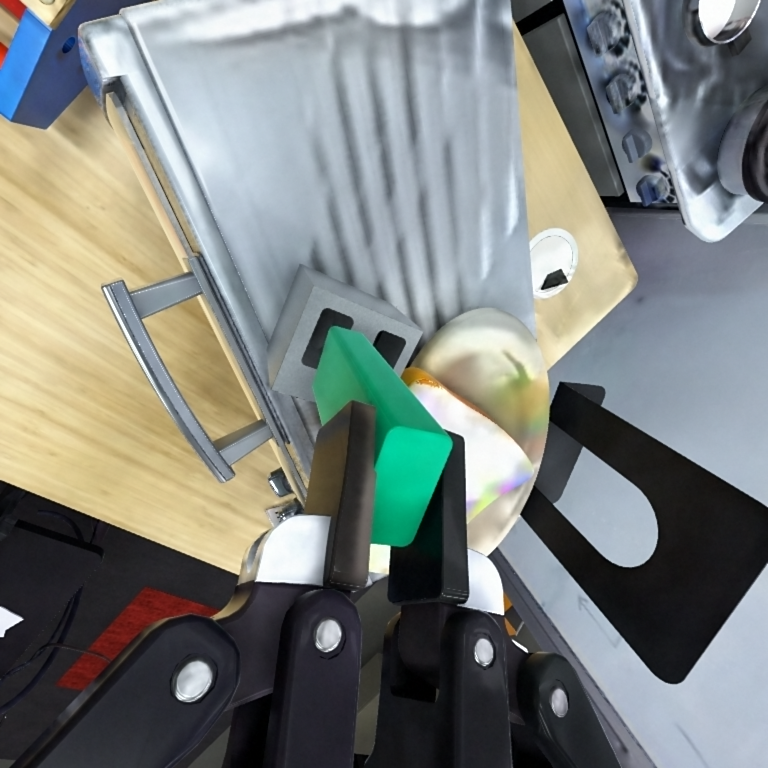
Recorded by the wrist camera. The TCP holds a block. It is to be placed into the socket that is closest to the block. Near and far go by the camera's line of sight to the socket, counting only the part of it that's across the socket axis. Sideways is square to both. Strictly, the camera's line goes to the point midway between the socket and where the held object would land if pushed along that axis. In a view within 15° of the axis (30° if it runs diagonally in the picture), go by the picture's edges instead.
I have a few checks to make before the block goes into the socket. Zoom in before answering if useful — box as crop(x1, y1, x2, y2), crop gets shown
crop(130, 250, 520, 640)
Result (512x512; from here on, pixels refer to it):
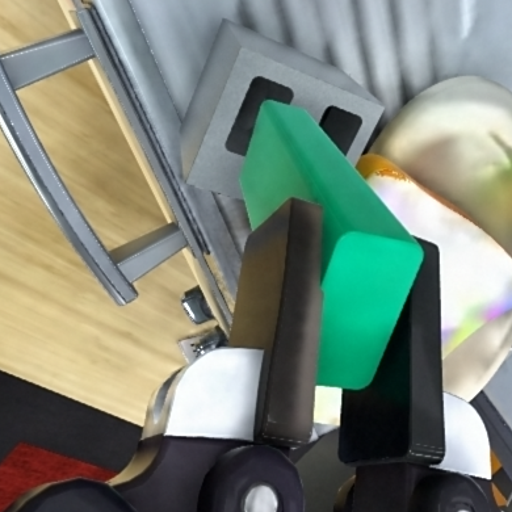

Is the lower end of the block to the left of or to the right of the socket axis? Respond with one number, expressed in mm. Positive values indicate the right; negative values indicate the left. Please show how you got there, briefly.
Leading end at [273, 147], socket at [259, 120]
Gap along the axis ≈ 26.1 mm
Pushed straight in, it lands at [259, 119]
Its miss has a component of 0.4 px to the right
Scale that way ≈ 2.83 px/mm
Offset = 0.4 / 2.83 = 0.1 mm
=> 0.1

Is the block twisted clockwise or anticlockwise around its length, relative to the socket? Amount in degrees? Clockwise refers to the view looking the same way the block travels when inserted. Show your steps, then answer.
Across its leading end, its midline runs from [249, 141] to [296, 153]
Matched to the socket, that would run from [250, 139] to [295, 155]
So it's rolled about 6° anticlockwise
=> anticlockwise, 6°

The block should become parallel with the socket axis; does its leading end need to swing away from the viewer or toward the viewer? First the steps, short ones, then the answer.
If it were straight, the block would be seen about 25° from end-on
It's seen about 20° from end-on
Its tail end leans 25 - 20 = 5° toward the viewer, so its leading end points away from the viewer
=> toward

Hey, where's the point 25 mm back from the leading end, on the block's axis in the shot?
[287, 175]

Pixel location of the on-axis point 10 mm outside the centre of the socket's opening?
[264, 129]

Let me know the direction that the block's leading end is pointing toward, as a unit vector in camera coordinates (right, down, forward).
[-0.25, -0.35, 0.90]

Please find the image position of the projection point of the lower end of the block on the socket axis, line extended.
[272, 147]
